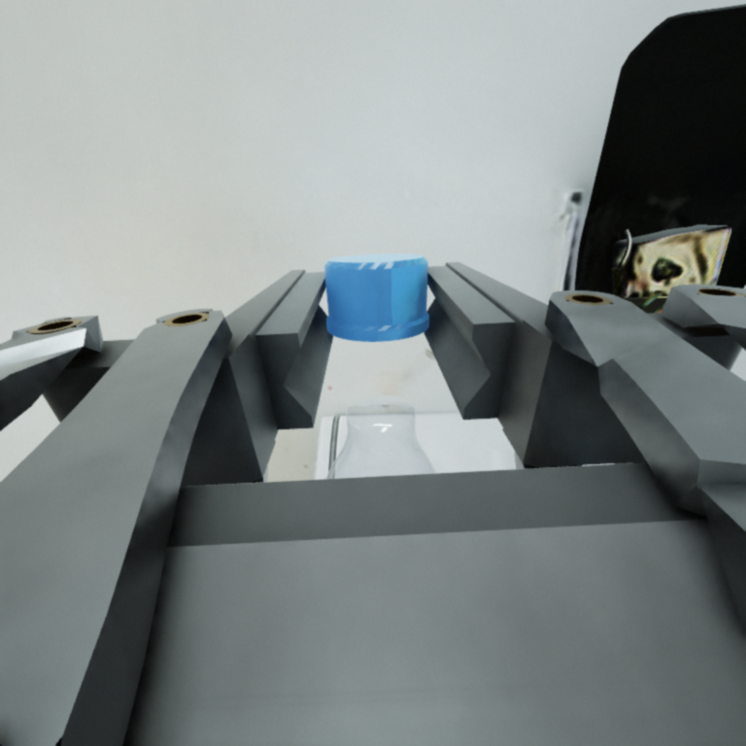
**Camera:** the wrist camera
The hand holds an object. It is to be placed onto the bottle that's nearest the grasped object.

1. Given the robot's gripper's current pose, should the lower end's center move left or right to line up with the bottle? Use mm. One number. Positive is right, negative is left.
0
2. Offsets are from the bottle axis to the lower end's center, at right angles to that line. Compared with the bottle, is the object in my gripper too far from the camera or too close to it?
It's too close to the camera.
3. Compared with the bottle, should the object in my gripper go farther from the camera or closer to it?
It should go farther from the camera.
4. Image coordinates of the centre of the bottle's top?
(380, 411)
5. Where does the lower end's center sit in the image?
(377, 325)
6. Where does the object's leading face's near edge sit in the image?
(378, 342)
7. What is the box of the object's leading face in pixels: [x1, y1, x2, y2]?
[327, 313, 429, 342]
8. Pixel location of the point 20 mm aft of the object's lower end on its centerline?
(375, 260)
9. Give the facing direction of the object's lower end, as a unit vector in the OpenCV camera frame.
[0.04, 0.91, 0.41]
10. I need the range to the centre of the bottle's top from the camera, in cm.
12.2 cm
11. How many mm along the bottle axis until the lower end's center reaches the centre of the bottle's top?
34 mm
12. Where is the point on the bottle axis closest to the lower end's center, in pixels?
(377, 323)
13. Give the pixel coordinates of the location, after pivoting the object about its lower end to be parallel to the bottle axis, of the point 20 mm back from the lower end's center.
(375, 260)
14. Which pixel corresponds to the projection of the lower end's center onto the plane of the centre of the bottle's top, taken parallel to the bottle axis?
(380, 414)
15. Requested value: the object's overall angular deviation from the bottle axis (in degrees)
0 deg
